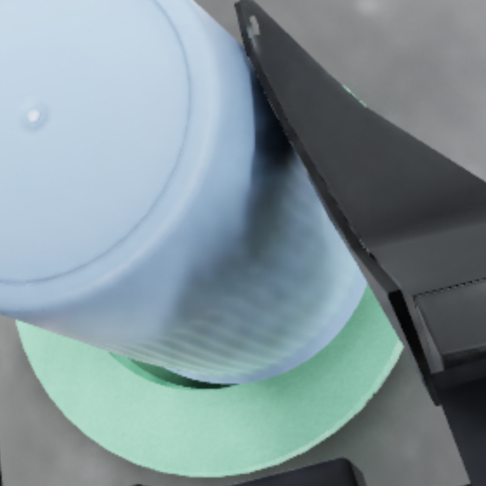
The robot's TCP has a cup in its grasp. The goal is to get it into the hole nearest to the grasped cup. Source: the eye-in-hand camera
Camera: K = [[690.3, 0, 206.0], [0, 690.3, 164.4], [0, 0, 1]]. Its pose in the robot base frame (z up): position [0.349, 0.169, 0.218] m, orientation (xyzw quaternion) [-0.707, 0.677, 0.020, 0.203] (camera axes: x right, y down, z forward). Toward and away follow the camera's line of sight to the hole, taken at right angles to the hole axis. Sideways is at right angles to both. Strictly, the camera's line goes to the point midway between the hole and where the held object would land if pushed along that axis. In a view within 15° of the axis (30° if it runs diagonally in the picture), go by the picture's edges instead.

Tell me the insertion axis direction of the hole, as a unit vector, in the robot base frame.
[0.00, 0.00, -1.00]
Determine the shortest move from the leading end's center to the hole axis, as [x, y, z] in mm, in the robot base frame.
[-2.1, 13.0, 0.0]
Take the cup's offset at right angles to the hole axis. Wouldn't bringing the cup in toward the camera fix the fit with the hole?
No
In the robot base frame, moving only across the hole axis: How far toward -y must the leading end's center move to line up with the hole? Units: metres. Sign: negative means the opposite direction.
-0.0130
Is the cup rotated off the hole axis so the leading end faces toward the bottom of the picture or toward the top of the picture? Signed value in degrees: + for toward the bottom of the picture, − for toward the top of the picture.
-0.1
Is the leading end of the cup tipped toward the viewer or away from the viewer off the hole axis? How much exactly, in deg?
Away, 0.4°
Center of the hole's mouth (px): (196, 243)
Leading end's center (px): (227, 232)
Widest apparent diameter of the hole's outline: 282 px
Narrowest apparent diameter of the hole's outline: 262 px
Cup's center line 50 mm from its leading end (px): (167, 195)
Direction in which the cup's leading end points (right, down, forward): [0.30, 0.26, 0.92]
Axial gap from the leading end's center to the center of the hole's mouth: 0.0110 m
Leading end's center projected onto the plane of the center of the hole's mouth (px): (237, 238)
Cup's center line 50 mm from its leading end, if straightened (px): (166, 194)
